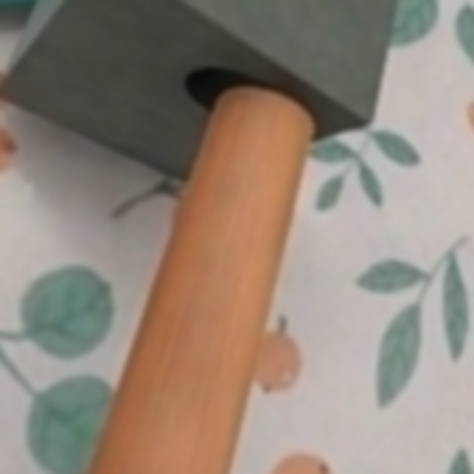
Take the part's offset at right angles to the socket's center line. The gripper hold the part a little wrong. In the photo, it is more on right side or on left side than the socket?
Right side

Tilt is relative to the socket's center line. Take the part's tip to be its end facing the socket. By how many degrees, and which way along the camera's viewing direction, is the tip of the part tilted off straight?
2° away from the camera

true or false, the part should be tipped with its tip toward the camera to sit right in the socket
true

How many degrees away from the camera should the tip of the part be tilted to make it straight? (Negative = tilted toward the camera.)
-2°
